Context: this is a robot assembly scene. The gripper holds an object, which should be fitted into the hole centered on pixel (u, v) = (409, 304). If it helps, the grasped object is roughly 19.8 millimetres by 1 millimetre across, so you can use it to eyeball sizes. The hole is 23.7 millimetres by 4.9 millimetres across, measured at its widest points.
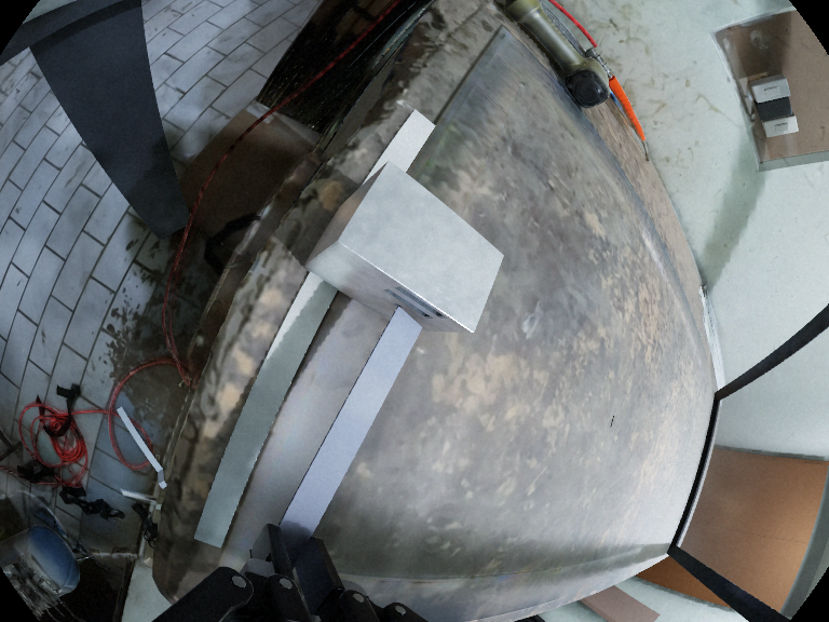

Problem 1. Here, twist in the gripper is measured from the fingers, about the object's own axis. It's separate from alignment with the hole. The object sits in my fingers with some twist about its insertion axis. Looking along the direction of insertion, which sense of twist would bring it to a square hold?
Counterclockwise

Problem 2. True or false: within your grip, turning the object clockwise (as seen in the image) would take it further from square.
True
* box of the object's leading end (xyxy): [397, 305, 422, 327]
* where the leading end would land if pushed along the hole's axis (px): (412, 312)

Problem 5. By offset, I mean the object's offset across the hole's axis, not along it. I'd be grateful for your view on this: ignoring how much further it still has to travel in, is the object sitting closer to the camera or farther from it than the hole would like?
farther

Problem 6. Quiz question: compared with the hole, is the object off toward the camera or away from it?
Away from it
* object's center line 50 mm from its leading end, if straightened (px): (367, 407)
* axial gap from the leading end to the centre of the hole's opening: 0.3 cm
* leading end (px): (410, 316)

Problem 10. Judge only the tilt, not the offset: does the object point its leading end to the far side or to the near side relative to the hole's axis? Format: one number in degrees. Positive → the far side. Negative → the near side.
5
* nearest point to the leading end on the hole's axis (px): (406, 309)

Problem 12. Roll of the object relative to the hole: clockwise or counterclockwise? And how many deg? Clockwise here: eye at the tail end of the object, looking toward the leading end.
clockwise, 12 degrees

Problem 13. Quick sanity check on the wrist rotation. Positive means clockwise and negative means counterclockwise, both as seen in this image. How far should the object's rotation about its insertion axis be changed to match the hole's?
-12°
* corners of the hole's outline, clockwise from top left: (387, 292), (391, 291), (430, 316), (424, 316)

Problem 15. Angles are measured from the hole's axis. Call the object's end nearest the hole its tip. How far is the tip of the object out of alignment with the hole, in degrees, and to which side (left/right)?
3 degrees, right
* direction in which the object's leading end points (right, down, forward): [0.44, -0.82, 0.35]
